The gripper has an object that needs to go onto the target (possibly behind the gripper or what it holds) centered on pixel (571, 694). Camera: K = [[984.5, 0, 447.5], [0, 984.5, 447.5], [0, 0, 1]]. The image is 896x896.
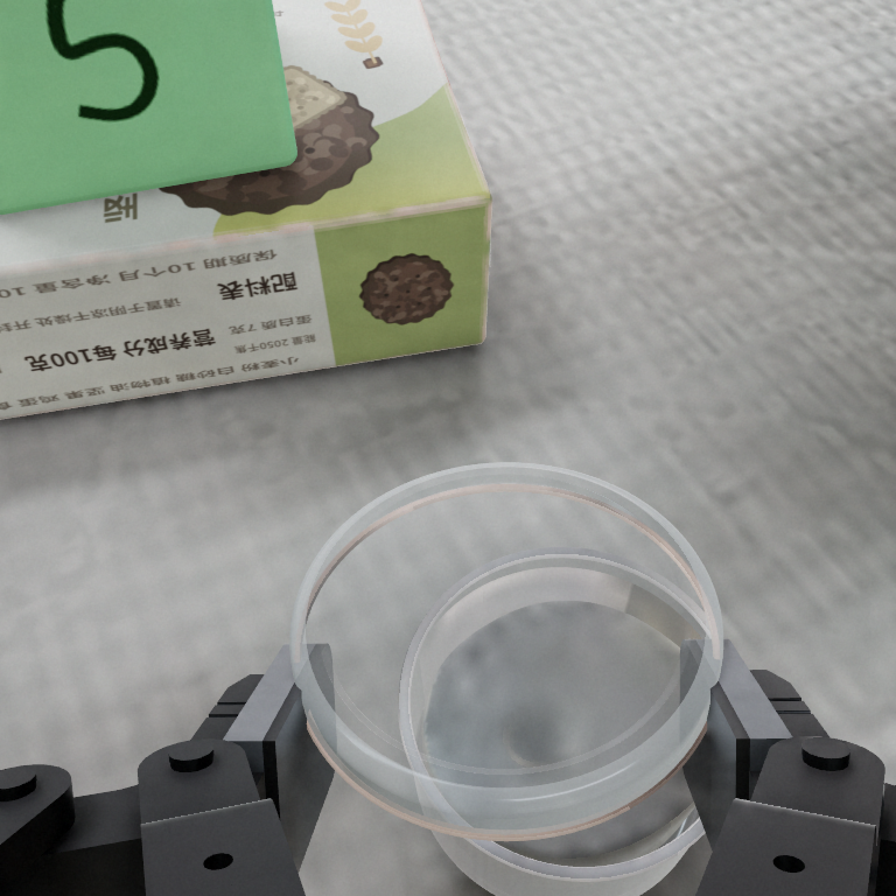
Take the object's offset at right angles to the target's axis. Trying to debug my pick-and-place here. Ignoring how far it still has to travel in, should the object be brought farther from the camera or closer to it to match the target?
Farther

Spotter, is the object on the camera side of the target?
Yes

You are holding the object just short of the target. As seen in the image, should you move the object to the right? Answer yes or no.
Yes

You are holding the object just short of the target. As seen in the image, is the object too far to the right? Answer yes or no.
No

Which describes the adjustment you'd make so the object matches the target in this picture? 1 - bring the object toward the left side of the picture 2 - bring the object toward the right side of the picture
2

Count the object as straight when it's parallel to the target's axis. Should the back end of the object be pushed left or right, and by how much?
Right, 4.6°

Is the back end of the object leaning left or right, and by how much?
Left, 4.6°

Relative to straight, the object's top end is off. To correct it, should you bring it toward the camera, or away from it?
toward
